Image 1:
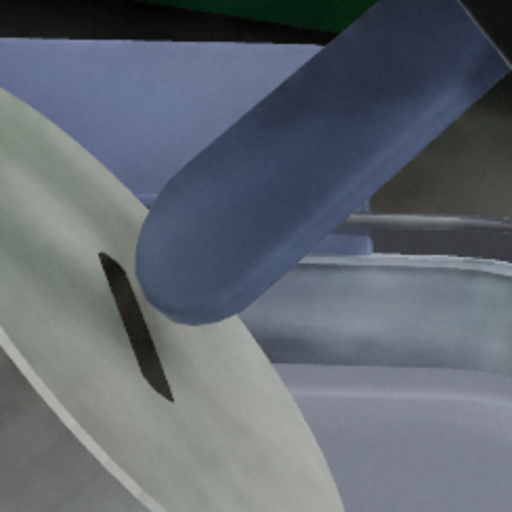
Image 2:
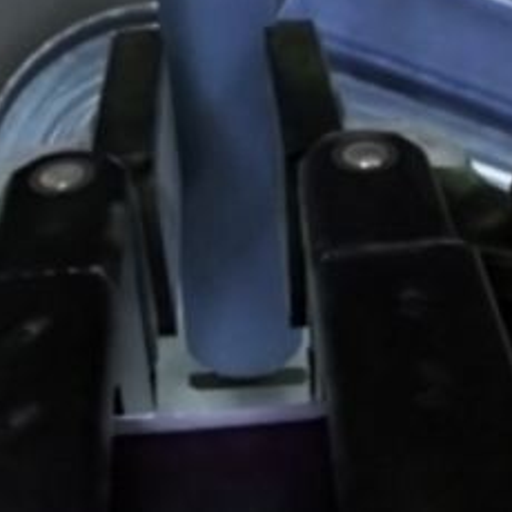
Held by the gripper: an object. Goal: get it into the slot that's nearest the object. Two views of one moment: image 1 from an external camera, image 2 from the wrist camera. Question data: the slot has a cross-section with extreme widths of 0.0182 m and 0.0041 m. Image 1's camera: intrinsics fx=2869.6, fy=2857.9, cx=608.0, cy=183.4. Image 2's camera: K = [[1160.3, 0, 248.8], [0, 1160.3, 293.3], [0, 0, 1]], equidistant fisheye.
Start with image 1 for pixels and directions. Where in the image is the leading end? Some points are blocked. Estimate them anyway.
[146, 295]
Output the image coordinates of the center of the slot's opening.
[135, 324]
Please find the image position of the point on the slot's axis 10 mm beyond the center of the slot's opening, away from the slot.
[226, 250]
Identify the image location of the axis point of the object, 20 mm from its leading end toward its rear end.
[330, 140]
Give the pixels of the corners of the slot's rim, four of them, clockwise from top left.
[94, 244], [125, 268], [177, 407], [145, 383]
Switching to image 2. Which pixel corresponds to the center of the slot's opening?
[248, 378]
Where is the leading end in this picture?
[248, 373]
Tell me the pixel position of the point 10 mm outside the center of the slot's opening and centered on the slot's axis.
[247, 329]
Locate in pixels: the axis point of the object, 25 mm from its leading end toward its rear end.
[234, 238]
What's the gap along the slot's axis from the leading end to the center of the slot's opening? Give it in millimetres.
2.6 mm
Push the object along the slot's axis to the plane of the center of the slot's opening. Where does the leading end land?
[248, 385]
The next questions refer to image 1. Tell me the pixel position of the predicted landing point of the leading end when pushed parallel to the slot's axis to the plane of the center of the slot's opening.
[122, 314]
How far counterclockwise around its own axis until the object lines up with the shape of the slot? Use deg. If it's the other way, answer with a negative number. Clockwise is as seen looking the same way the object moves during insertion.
1
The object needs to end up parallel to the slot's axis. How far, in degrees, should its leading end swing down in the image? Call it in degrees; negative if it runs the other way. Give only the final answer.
-1
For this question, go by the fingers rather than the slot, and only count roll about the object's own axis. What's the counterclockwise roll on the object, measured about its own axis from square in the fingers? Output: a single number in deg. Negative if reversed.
0
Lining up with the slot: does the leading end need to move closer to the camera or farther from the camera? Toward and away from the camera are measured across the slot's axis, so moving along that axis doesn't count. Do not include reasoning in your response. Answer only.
Farther
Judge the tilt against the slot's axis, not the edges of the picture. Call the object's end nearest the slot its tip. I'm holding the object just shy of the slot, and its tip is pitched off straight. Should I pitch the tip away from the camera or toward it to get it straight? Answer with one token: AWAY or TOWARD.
AWAY
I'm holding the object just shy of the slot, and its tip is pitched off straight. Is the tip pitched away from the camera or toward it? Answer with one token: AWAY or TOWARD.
TOWARD
